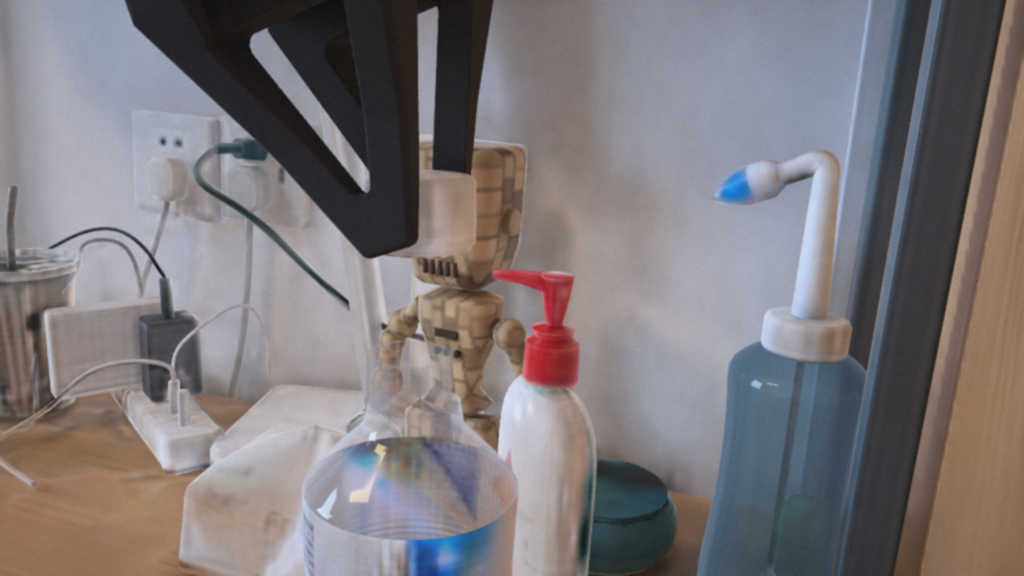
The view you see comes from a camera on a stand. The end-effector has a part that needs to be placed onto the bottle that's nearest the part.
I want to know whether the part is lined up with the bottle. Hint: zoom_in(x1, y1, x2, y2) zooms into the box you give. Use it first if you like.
zoom_in(260, 140, 580, 460)
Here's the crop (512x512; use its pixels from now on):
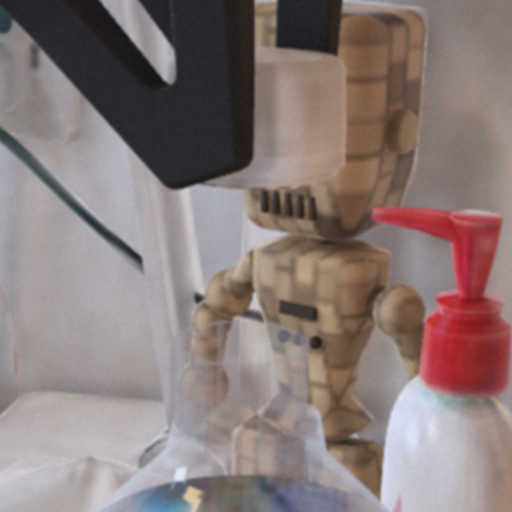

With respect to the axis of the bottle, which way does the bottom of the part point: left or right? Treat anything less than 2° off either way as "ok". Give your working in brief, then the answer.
Bottom at (254, 173)
10 mm back along its center line: (255, 112)
If it were straight, that would be at (256, 112)
The difference has a component of 0.8 px left
At about 6.28 px/mm, that's 0.8 / 6.28 = 0.1 mm
Its back end leans asin(0.1 / 10) = 1° that way, so its bottom points right
Final answer: ok

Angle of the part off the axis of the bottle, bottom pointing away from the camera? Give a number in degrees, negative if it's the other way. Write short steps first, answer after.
If it were straight, the part would be seen about 78° from end-on
It's seen about 79° from end-on
Its back end leans 79 - 78 = 1° away from the camera, so its bottom points toward the camera
Final answer: -1
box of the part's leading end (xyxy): [169, 159, 337, 190]
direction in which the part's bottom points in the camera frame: [-0.04, 0.97, 0.23]
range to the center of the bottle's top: 22.0 cm
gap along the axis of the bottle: 28.5 mm
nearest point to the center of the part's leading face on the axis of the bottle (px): (245, 174)
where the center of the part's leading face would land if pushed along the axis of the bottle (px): (249, 340)
